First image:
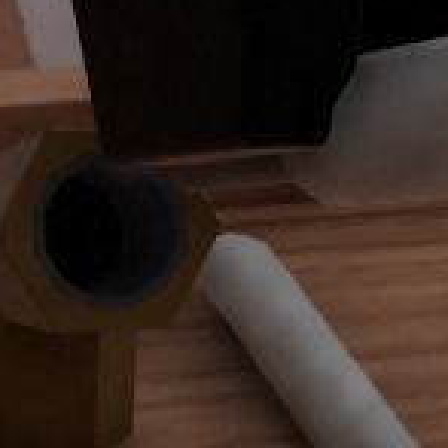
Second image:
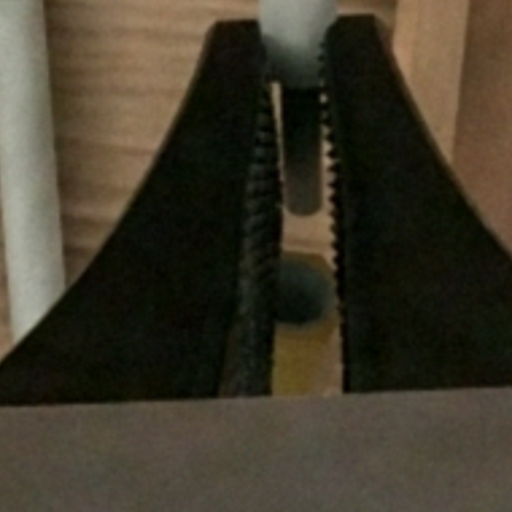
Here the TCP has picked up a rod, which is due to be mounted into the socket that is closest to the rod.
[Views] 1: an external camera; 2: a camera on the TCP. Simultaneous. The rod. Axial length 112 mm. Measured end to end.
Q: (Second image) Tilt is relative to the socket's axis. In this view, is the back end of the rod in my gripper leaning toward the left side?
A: Yes

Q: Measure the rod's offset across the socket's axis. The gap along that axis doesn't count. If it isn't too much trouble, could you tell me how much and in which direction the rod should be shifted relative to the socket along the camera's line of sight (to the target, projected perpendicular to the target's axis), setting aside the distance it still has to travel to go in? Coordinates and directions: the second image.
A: 4.9 mm away from the camera

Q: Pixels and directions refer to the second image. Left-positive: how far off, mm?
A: 1.7 mm

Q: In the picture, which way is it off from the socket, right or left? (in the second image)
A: left

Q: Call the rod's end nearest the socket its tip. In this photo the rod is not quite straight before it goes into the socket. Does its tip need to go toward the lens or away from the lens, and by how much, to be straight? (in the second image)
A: Toward the lens, 3.1°
